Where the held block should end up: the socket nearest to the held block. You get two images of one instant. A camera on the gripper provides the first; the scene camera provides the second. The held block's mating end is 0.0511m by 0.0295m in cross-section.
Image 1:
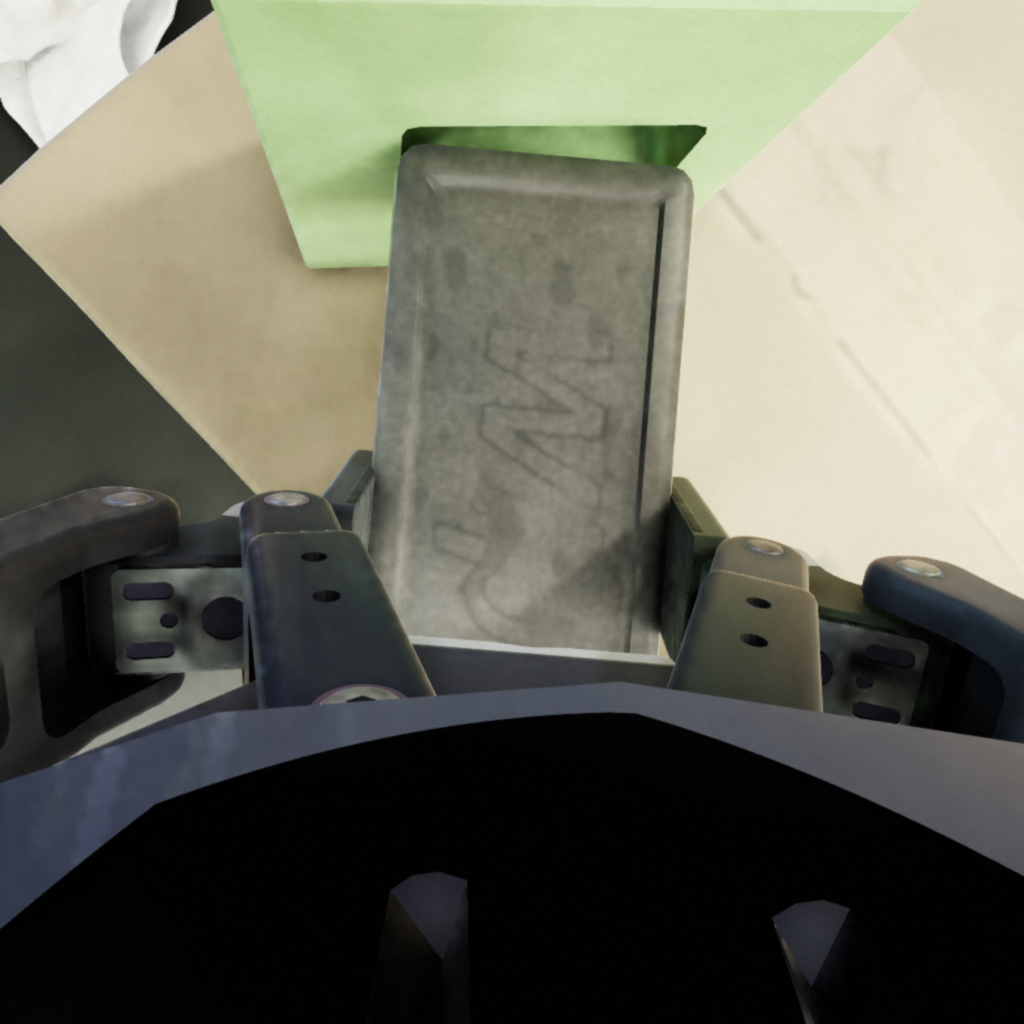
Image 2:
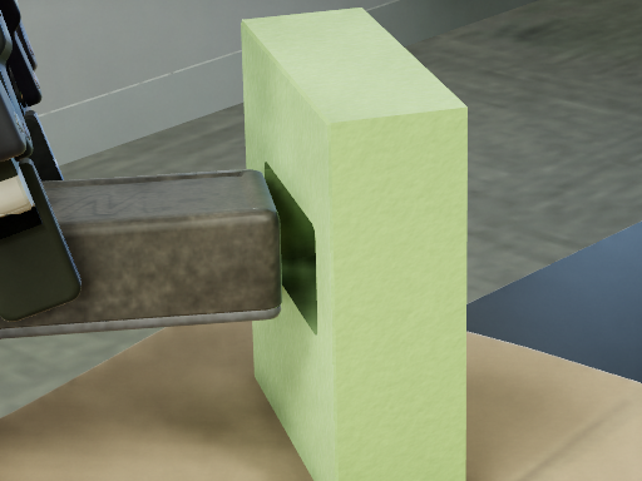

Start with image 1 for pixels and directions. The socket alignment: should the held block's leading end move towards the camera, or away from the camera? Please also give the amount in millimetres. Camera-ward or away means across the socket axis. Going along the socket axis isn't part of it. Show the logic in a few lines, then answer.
Image 1: leading end at (543, 183), socket at (544, 165)
Image 2: leading end at (274, 241), socket at (290, 246)
Let g be the gap along the axis, d the offset away from image 1's camera, and s the offset to the right in image 1
s ≈ -0.3 mm
In image 1 it looks 3.1 mm out along the axis: 0.93 g + 0.37 d = 3.1
In image 2 it looks -1.9 mm across the axis (down is positive): 0.98 d + 0.19 s = -1.9
Solving: g = 4.1 mm, d = -1.9 mm
Answer: away, 1.9 mm
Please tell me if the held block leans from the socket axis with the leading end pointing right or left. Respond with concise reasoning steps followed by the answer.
Leading end at (543, 183)
50 mm back along its center line: (522, 455)
If it were straight, that would be at (564, 455)
The difference has a component of 41.0 px left
At about 5.41 px/mm, that's 41.0 / 5.41 = 7.6 mm
Its tail end leans asin(7.6 / 50) = 9° that way, so its leading end points right
Answer: right
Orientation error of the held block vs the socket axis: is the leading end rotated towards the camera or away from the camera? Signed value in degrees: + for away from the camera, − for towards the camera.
2
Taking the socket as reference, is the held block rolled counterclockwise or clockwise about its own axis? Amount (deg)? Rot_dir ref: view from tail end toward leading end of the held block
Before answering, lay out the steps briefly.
Across its leading end, its midline runs from (414, 171) to (671, 195)
Matched to the socket, that would run from (414, 165) to (667, 201)
So it's rolled about 7° counterclockwise
Answer: counterclockwise, 7°
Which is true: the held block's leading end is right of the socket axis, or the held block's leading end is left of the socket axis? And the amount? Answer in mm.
left, 0.3 mm
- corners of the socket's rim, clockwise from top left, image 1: (401, 126), (713, 124), (652, 194), (399, 199)
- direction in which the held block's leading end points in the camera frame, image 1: [0.08, -1.00, -0.01]
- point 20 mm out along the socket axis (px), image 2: (217, 255)
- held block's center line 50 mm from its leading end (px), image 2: (87, 253)
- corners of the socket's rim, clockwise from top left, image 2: (263, 158), (315, 227), (318, 339), (267, 262)
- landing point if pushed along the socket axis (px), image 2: (289, 239)
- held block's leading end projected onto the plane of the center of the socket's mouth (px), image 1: (542, 161)
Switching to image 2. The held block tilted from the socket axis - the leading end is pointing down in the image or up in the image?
down
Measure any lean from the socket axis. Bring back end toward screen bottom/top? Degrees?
Toward screen bottom, 4°
